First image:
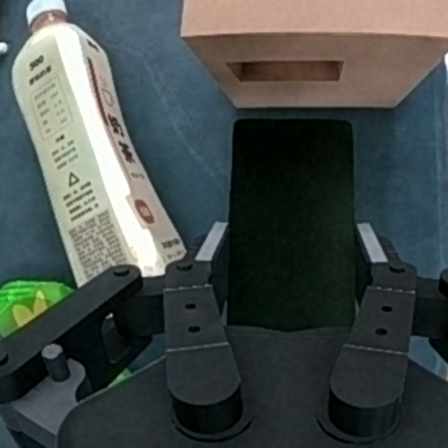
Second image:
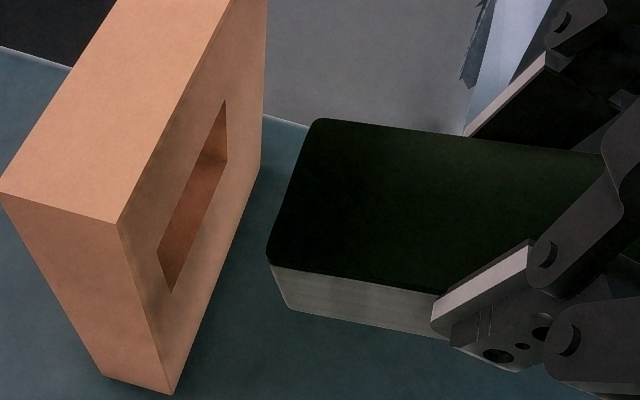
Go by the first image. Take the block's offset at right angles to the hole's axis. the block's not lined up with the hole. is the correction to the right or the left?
to the left

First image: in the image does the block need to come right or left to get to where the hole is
left

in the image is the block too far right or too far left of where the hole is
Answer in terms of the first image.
too far right

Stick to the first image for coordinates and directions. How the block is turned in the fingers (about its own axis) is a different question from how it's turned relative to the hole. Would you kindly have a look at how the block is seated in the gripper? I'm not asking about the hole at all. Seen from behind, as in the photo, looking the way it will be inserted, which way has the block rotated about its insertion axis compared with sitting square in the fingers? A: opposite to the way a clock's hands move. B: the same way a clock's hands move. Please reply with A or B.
B

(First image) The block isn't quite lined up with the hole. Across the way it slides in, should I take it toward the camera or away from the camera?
away

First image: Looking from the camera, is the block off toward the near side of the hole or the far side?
Near side

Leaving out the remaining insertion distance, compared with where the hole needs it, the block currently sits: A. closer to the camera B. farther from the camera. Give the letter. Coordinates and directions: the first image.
A

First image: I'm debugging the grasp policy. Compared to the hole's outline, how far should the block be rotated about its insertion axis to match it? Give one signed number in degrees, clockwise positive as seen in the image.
-3°

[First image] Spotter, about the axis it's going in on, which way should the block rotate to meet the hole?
Counterclockwise

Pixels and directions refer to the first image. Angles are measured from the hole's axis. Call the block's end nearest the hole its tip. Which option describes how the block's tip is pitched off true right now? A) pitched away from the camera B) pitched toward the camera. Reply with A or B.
A

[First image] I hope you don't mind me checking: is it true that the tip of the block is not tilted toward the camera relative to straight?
Yes

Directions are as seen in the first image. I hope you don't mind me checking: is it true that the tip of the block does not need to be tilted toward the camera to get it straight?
No
